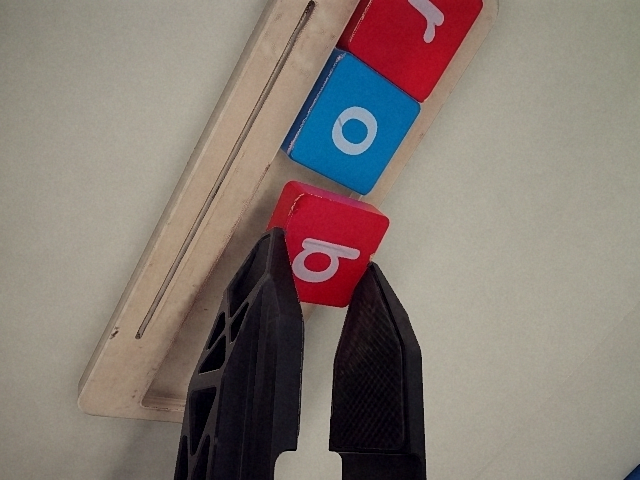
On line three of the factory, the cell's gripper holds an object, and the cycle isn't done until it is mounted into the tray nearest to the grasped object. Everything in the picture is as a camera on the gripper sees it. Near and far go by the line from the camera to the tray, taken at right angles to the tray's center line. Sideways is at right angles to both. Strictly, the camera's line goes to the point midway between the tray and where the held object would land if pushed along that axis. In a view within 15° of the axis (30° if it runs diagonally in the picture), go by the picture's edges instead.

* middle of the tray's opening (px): (249, 301)
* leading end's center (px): (313, 240)
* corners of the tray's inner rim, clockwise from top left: (278, 149), (363, 192), (227, 415), (138, 406)
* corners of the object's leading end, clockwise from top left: (287, 177), (377, 205), (334, 292), (245, 277)
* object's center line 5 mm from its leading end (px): (320, 248)
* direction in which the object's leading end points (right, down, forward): [-0.40, -0.46, 0.79]
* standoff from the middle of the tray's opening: 11.5 mm
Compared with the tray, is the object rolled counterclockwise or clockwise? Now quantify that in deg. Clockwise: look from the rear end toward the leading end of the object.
counterclockwise, 7°
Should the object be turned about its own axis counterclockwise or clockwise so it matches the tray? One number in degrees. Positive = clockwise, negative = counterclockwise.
7
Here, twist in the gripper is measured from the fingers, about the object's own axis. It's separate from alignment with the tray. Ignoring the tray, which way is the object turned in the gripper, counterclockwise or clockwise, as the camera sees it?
It's turned counterclockwise in the gripper.
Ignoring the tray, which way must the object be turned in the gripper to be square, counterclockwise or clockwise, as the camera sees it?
It must be turned clockwise in the gripper.
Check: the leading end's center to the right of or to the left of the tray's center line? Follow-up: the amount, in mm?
right, 27.0 mm
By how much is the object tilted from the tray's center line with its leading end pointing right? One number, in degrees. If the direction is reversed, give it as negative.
-1
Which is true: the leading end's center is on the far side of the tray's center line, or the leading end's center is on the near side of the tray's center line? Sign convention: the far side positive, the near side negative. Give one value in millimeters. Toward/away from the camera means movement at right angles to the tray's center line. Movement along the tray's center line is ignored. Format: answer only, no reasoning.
-16.2
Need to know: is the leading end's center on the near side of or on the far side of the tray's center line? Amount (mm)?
near side, 16.2 mm
